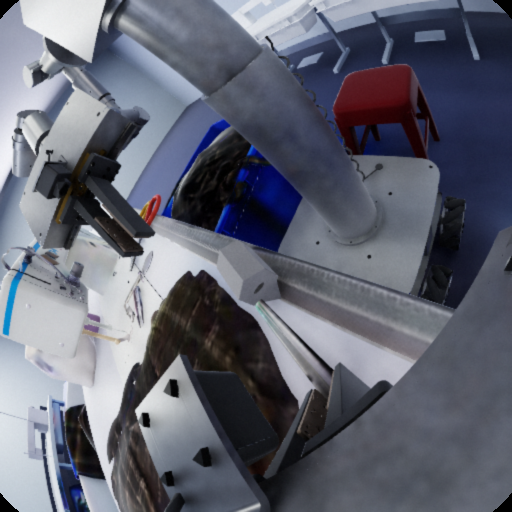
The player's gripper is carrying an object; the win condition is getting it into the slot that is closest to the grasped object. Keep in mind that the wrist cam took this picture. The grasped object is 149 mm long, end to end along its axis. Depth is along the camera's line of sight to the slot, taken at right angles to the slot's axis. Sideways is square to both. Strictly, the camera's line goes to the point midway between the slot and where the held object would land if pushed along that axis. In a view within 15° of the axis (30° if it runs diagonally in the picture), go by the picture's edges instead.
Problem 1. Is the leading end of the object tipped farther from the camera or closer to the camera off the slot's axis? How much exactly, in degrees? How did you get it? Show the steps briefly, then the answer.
If it were straight, the object would be seen about 52° from end-on
It's seen about 55° from end-on
Its tail end leans 55 - 52 = 3° farther from the camera, so its leading end points closer to the camera
So: Closer, 3°
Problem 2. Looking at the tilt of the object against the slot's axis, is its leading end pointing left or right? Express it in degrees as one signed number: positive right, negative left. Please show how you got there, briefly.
Leading end at [257, 302]
50 mm back along its center line: [300, 352]
If it were straight, that would be at [298, 353]
The difference has a component of 2.1 px right
At about 1.67 px/mm, that's 2.1 / 1.67 = 1.3 mm
Its tail end leans asin(1.3 / 50) = 1° that way, so its leading end points left
So: -1
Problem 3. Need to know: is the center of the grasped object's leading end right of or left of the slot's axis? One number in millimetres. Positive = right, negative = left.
-7.1
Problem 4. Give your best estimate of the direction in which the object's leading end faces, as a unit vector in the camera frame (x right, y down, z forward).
[-0.52, -0.51, 0.69]
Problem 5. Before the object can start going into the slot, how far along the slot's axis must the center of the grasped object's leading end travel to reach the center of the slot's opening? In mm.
7.3 mm
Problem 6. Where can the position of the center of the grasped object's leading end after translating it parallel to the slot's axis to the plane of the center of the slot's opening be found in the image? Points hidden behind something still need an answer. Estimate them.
[252, 296]
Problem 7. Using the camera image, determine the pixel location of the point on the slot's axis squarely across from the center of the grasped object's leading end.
[264, 294]
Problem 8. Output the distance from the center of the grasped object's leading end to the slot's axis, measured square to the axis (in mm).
7.6 mm
